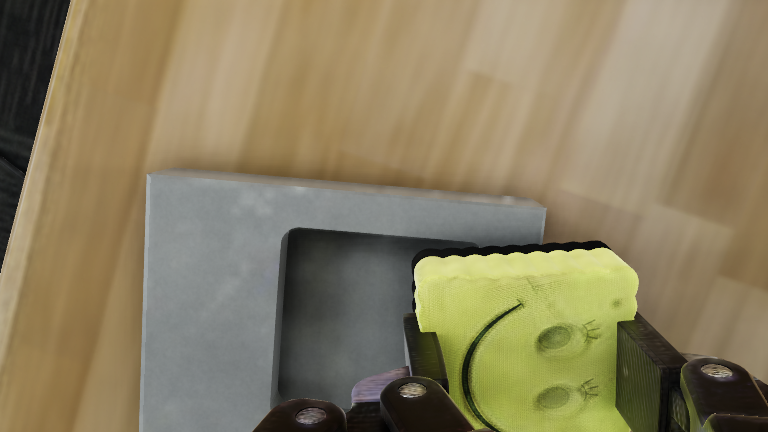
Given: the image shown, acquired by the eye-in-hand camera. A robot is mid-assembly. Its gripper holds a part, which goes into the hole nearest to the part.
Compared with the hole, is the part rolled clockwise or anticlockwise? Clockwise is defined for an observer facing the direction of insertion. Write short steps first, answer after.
Across its leading end, its midline runs from (412, 342) to (606, 332)
Matched to the hole, that would run from (413, 330) to (605, 344)
So it's rolled about 7° anticlockwise
=> anticlockwise
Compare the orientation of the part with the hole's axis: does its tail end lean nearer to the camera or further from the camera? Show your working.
If it were straight, the part would be seen about 21° from end-on
It's seen about 27° from end-on
Its tail end leans 27 - 21 = 6° further from the camera, so its leading end points nearer to the camera
=> further
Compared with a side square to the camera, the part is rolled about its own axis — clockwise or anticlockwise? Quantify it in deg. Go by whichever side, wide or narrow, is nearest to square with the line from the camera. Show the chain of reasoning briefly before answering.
Across its leading end, its midline runs from (412, 342) to (606, 332)
Square to the camera, that would run from (422, 377) to (599, 296)
So it's rolled about 24° clockwise
=> clockwise, 24 deg
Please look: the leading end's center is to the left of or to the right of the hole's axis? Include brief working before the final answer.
Leading end at (509, 337), hole at (375, 334)
Gap along the axis ≈ 4.5 mm
Pushed straight in, it lands at (507, 331)
Its miss has a component of 129.2 px to the right
Scale that way ≈ 3.73 px/mm
Offset = 129.2 / 3.73 = 34.6 mm
=> right
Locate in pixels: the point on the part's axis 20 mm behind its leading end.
(527, 374)
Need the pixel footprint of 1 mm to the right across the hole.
3.7
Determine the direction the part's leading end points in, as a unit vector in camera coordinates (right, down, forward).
[-0.02, -0.25, 0.97]
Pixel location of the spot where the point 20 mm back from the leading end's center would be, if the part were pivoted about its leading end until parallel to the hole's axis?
(524, 365)
